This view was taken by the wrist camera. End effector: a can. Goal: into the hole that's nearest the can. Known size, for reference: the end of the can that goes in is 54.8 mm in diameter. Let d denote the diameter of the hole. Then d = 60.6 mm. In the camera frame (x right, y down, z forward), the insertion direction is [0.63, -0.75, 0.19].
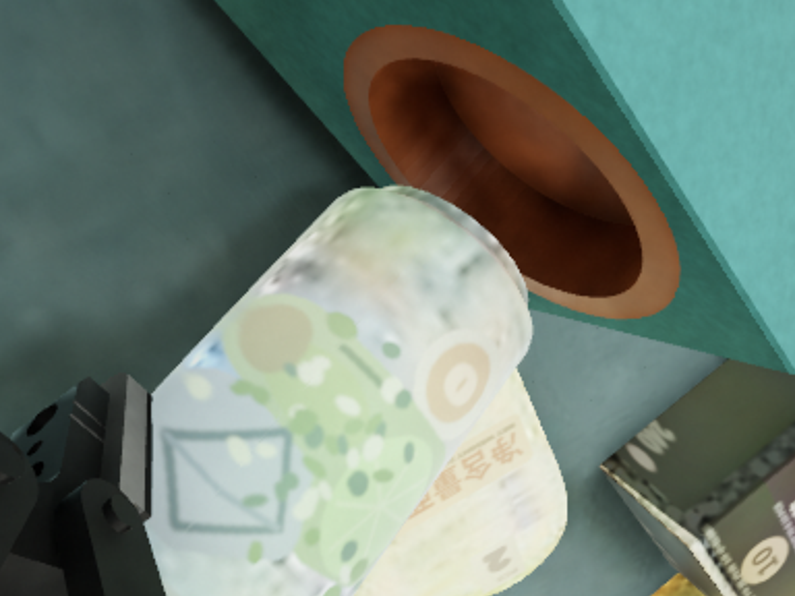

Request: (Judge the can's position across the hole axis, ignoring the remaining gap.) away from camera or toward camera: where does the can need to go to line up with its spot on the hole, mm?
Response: toward camera, 33 mm
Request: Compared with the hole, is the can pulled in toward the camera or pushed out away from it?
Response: Pushed out
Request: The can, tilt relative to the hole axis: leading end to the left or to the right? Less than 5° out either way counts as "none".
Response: none
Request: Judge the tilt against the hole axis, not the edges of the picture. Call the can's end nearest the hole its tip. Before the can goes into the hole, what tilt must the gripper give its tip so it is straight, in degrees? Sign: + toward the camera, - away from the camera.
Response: +9°
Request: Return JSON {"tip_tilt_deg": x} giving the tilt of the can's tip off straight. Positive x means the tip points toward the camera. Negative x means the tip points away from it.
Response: {"tip_tilt_deg": -9}
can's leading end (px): (446, 256)
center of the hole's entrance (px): (494, 189)
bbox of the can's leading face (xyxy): [369, 182, 530, 323]
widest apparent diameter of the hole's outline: 333 px
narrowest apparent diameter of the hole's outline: 143 px
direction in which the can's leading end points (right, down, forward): [0.61, -0.71, 0.35]
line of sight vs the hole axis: 66°
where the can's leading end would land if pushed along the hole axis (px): (460, 239)
